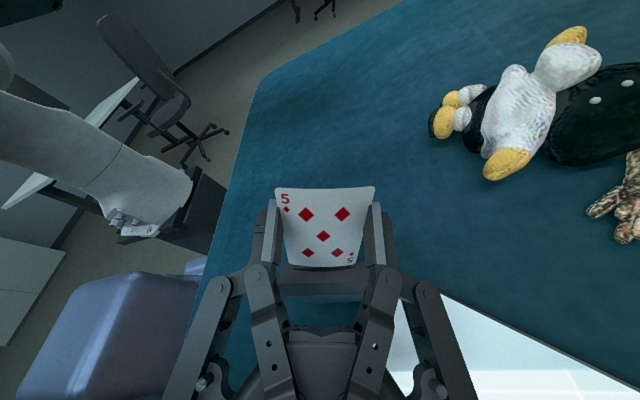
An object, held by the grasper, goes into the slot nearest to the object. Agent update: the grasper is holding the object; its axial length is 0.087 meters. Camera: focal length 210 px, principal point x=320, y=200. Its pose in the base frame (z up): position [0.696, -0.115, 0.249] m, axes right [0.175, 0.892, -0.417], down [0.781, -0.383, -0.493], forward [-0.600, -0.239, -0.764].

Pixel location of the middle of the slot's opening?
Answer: x=324, y=269

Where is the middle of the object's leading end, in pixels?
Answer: x=322, y=265

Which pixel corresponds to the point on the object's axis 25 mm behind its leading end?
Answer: x=322, y=249

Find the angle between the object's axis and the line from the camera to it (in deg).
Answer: 27

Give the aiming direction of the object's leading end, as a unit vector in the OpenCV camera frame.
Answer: [-0.01, 0.70, 0.71]

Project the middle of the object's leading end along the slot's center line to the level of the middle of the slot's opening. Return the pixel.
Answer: x=322, y=272

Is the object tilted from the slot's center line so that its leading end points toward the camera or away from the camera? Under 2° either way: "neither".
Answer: neither

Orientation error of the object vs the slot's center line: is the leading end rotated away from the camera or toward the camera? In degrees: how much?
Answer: 0°

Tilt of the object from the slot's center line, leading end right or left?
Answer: left

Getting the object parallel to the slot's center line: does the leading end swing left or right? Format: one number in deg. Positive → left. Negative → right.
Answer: -4

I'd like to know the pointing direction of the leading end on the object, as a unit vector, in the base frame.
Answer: [0.12, -0.45, -0.88]

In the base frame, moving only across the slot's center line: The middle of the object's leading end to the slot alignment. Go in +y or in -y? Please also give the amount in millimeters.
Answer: 1.3 mm +y

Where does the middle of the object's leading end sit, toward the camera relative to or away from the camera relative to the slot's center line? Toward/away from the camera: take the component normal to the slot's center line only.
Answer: toward

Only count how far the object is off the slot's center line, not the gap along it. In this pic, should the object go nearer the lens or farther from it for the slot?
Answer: Farther

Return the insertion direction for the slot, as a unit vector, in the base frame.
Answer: [0.12, -0.39, -0.92]

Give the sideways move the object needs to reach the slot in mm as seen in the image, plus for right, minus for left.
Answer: +1.4 mm

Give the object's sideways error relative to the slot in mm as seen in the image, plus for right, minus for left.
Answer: -1.4 mm

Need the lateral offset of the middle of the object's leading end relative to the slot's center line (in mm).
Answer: 2.4
